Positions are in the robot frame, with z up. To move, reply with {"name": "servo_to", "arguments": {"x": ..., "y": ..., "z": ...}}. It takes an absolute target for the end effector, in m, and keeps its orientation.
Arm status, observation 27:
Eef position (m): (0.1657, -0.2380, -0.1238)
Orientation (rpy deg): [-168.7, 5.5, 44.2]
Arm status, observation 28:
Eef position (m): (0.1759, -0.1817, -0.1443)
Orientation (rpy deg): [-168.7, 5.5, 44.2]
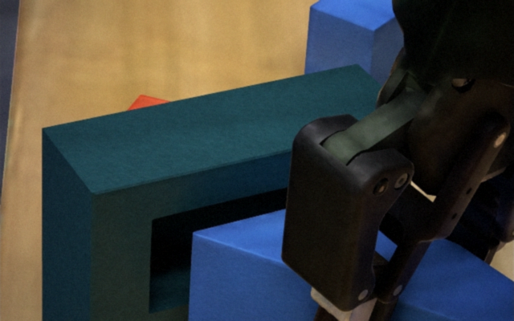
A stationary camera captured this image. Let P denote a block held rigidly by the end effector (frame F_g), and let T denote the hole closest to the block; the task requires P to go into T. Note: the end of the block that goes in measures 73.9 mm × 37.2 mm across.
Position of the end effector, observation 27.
(0.1657, -0.2380, -0.1238)
